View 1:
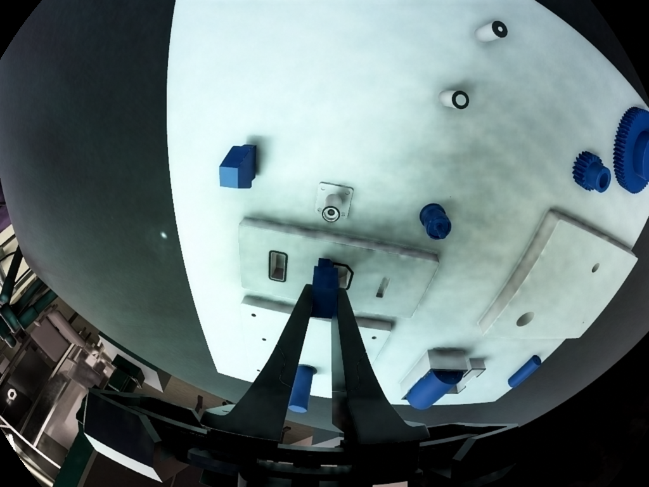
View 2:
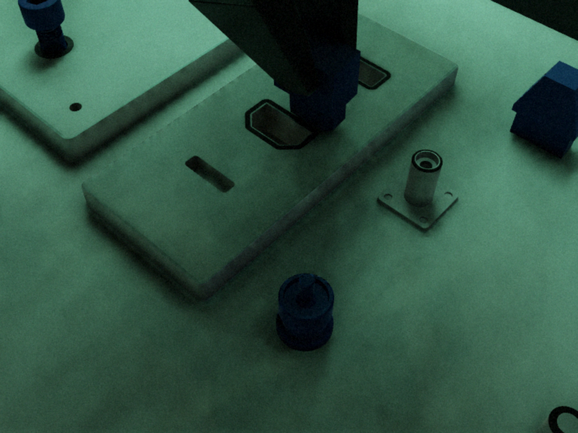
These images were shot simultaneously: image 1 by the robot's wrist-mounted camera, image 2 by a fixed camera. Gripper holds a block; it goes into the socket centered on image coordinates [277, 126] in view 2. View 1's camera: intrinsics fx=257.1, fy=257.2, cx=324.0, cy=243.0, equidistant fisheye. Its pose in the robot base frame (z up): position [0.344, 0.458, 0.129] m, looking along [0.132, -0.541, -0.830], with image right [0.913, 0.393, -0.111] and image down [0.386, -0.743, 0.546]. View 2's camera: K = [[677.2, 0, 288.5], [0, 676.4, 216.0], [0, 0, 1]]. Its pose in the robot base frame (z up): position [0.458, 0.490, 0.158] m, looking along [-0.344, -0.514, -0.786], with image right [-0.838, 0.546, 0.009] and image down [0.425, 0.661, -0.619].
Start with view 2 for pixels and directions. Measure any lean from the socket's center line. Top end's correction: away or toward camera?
away
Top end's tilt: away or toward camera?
toward
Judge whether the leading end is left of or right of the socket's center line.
right
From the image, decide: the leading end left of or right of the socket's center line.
right
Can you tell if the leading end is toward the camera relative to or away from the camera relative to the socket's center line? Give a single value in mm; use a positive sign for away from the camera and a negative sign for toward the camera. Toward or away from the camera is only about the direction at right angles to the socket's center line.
3.2
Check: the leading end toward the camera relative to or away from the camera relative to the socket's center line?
away
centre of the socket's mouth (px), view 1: [339, 278]
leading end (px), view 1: [324, 270]
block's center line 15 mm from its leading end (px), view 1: [323, 288]
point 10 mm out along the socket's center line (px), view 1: [338, 290]
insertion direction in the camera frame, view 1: [0.11, -0.55, 0.83]
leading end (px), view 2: [315, 113]
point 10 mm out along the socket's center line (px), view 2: [277, 101]
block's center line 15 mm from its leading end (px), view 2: [315, 77]
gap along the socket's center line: 2.6 mm
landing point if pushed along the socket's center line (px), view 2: [314, 119]
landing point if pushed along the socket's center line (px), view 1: [325, 267]
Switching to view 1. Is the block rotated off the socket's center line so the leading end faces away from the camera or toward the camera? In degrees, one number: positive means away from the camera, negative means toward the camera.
1
